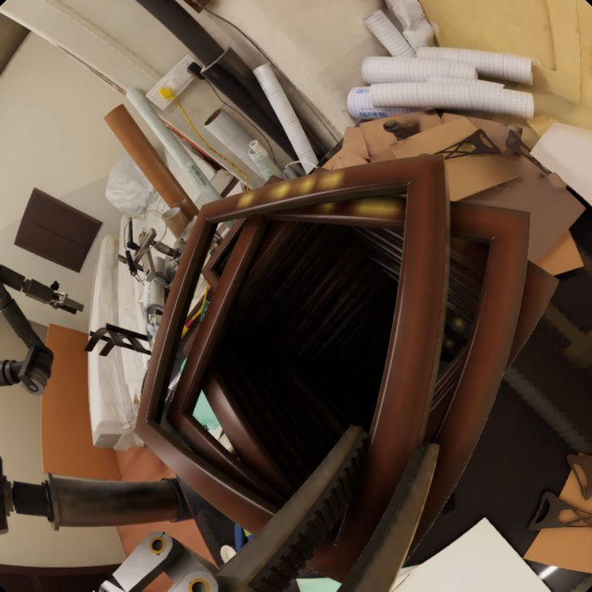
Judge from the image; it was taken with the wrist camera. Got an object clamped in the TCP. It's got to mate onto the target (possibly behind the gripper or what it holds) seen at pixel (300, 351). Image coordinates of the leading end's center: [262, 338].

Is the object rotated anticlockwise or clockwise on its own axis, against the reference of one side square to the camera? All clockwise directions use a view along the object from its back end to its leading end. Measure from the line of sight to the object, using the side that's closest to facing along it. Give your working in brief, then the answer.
Across its leading end, its midline runs from [224, 495] to [302, 193]
Square to the camera, that would run from [213, 486] to [314, 191]
So it's rolled about 6° anticlockwise
=> Anticlockwise
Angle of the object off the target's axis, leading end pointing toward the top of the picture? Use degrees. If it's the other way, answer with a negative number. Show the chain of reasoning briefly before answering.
Leading end at [262, 338]
10 mm back along its center line: [249, 333]
If it were straight, that would be at [249, 333]
The difference has a component of 0.1 px toward the bottom of the picture
At about 2.01 px/mm, that's 0.1 / 2.01 = 0.0 mm
Its back end leans asin(0.0 / 10) = 0° that way
=> 0
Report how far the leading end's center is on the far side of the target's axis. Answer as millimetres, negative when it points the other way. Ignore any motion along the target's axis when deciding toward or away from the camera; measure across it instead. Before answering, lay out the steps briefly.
Leading end at [262, 338], target at [300, 351]
Gap along the axis ≈ 4.3 mm
Pushed straight on, it lands at [267, 340]
Its miss has a component of 34.9 px further from the camera
Scale that way ≈ 1.53 px/mm
Offset = 34.9 / 1.53 = 22.8 mm
=> 22.8
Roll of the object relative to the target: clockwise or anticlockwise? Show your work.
Across its leading end, its midline runs from [224, 495] to [302, 193]
Matched to the target, that would run from [205, 478] to [325, 190]
So it's rolled about 11° anticlockwise
=> Anticlockwise
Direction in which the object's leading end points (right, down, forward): [0.55, 0.33, 0.76]
